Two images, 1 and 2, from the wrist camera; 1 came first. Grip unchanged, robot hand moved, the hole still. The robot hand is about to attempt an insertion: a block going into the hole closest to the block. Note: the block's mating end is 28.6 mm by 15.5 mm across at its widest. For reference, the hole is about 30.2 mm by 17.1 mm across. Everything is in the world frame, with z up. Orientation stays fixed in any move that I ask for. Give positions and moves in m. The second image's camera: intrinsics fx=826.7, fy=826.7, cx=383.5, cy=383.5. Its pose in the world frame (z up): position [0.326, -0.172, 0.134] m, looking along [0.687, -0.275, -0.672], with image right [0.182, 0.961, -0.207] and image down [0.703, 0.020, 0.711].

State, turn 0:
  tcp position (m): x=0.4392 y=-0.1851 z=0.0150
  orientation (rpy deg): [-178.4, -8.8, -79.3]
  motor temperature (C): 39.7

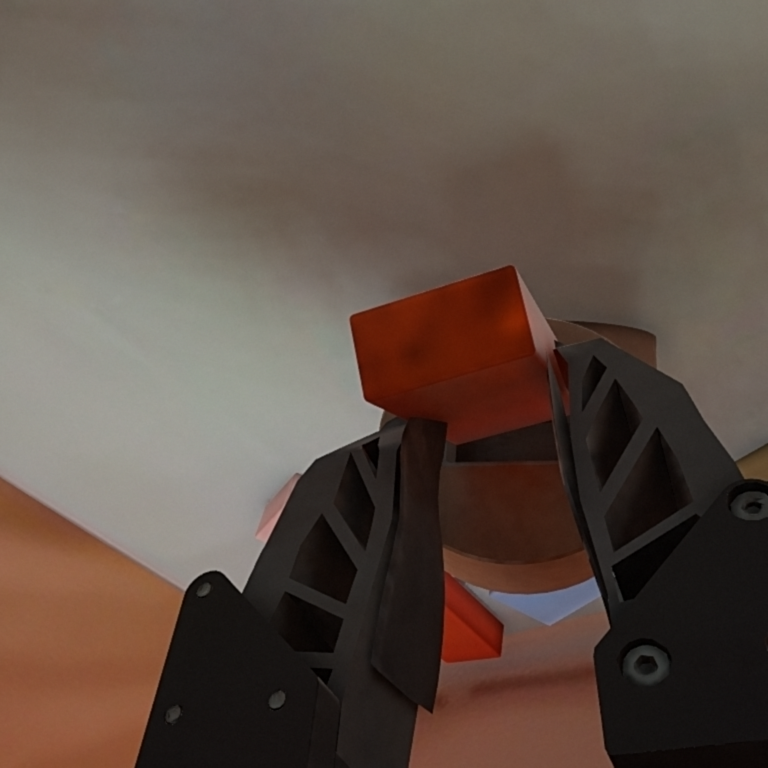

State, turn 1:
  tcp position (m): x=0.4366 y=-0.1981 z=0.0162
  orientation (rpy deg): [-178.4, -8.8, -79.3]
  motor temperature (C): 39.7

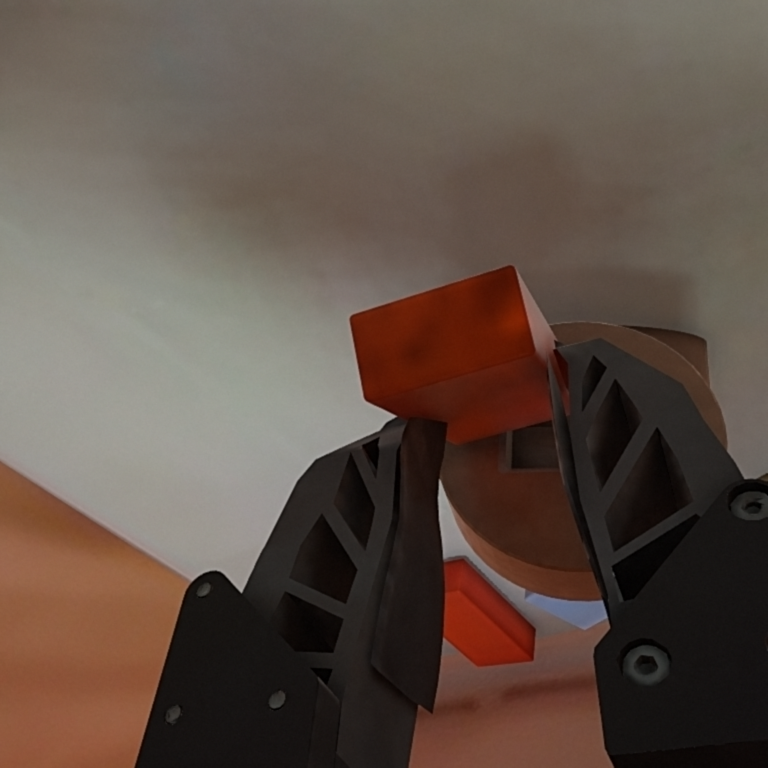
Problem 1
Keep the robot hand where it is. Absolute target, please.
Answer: x=0.4366 y=-0.1981 z=0.0162
